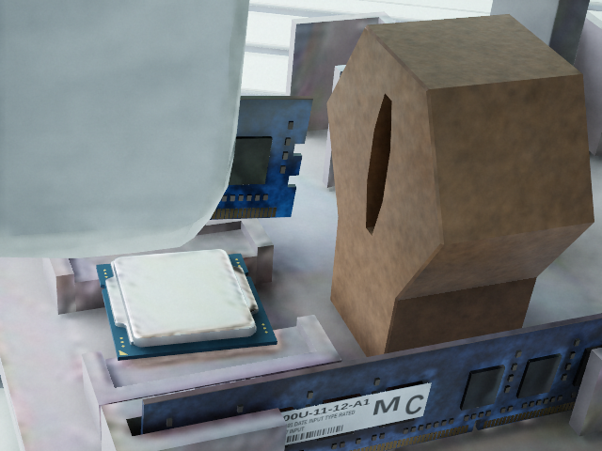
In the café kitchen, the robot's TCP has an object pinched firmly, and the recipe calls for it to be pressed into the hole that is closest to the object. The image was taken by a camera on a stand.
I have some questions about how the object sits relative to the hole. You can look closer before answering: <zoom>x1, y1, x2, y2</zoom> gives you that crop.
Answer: <zoom>160, 10, 480, 330</zoom>
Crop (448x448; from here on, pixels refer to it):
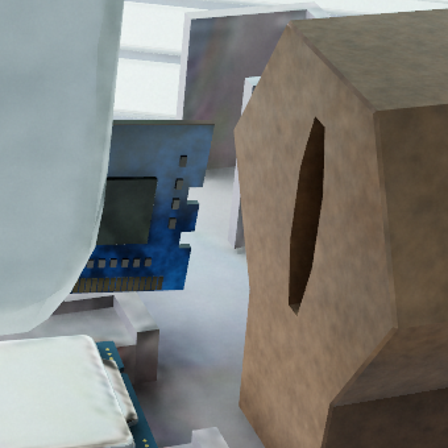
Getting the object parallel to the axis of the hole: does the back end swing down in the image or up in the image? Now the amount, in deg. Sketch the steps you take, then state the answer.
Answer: Leading end at [197, 207]
10 mm back along its center line: [137, 208]
If it were straight, that would be at [137, 214]
The difference has a component of 6.2 px up in the image
At about 6.45 px/mm, that's 6.2 / 6.45 = 1.0 mm
Its back end leans asin(1.0 / 10) = 6° that way, so its leading end points down in the image
Answer: down, 6 degrees
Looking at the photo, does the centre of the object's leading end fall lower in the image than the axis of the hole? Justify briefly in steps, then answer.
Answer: Leading end at [197, 207], hole at [305, 219]
Gap along the axis ≈ 19.5 mm
Pushed straight in, it lands at [309, 194]
Its miss has a component of 24.6 px up in the image
Scale that way ≈ 6.17 px/mm
Offset = 24.6 / 6.17 = 4.0 mm
Answer: no
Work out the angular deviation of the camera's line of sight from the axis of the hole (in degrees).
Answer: 66 degrees
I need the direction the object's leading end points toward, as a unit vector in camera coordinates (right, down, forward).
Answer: [0.94, -0.03, 0.34]
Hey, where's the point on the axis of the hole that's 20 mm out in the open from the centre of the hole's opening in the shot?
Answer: [191, 233]
